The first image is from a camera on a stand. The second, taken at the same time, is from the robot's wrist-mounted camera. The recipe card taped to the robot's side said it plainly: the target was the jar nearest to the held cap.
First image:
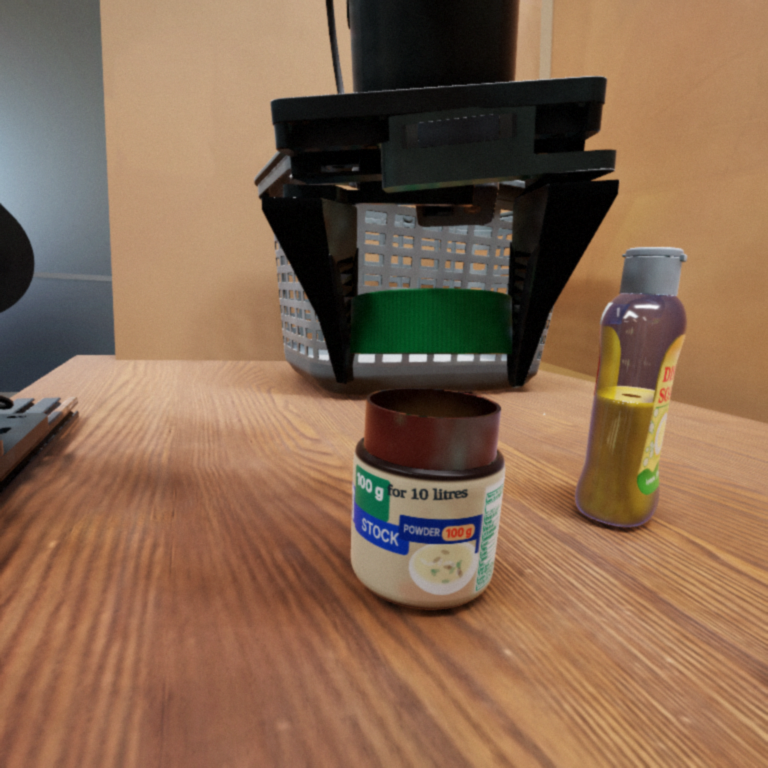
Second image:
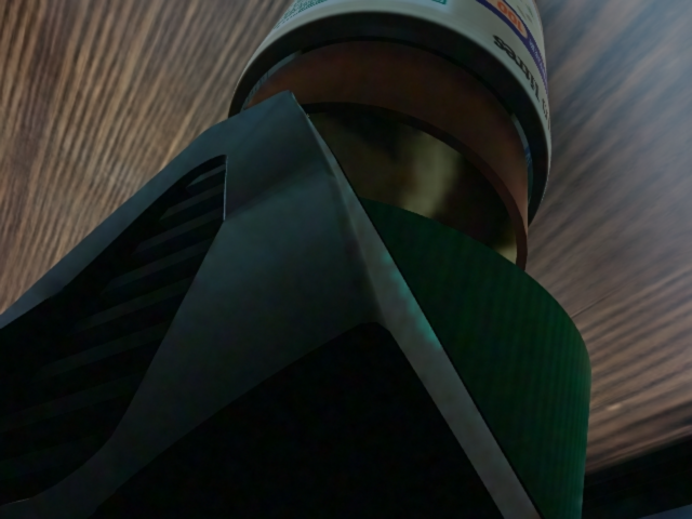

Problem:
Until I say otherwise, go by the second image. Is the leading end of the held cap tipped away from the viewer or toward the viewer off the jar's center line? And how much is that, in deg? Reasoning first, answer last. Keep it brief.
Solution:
If it were straight, the held cap would be seen about 54° from end-on
It's seen about 61° from end-on
Its rear end leans 61 - 54 = 7° away from the viewer, so its leading end points toward the viewer
=> 7° toward
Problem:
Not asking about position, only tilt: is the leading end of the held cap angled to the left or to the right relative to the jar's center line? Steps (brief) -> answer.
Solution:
Leading end at [355, 350]
10 mm back along its center line: [336, 408]
If it were straight, that would be at [341, 405]
The difference has a component of 3.9 px to the left
At about 6.95 px/mm, that's 3.9 / 6.95 = 0.6 mm
Its rear end leans asin(0.6 / 10) = 3° that way, so its leading end points to the right
=> right
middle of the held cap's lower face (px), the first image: [429, 353]
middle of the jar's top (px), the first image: [432, 401]
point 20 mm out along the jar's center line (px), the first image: [436, 356]
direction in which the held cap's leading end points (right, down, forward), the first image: [0.00, 1.00, 0.06]
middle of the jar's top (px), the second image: [356, 250]
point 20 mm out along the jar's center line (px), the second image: [330, 336]
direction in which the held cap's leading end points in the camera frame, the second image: [0.29, -0.75, 0.60]
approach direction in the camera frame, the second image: [0.22, -0.69, 0.70]
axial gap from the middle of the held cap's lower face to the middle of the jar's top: 21.3 mm
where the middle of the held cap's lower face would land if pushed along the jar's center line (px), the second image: [379, 256]
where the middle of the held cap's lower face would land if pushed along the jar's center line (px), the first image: [426, 402]
